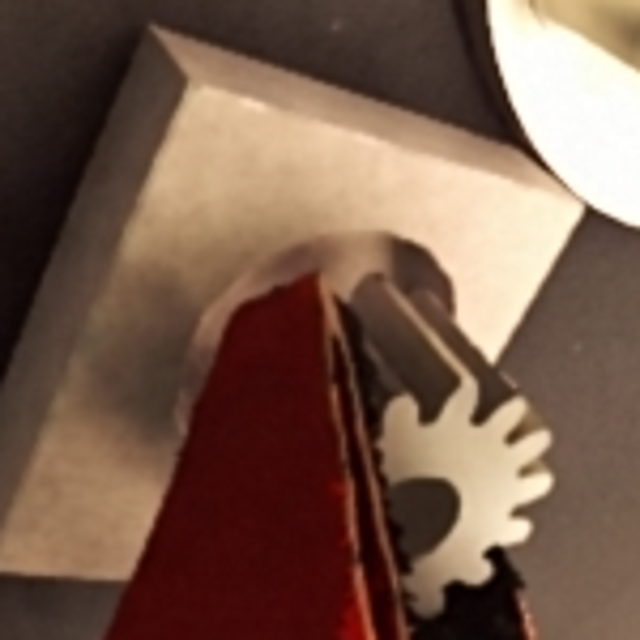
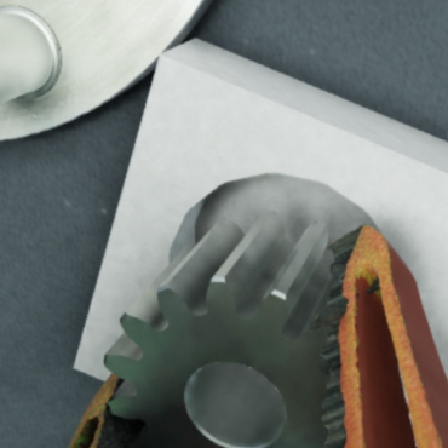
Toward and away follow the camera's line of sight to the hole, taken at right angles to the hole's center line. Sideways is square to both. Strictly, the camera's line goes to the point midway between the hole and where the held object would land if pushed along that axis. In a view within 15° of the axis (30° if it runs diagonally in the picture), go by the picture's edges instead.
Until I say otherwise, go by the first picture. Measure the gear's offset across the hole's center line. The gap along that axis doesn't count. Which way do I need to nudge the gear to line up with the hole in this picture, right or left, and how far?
Right, 4 mm
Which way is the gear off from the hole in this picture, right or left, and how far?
Left, 4 mm
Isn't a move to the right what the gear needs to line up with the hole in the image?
Yes
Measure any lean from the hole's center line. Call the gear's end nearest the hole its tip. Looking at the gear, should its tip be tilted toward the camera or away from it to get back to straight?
toward
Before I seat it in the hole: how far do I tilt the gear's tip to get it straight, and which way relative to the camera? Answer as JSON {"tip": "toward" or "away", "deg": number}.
{"tip": "toward", "deg": 4}
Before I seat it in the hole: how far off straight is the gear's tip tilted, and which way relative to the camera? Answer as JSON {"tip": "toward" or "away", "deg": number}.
{"tip": "away", "deg": 4}
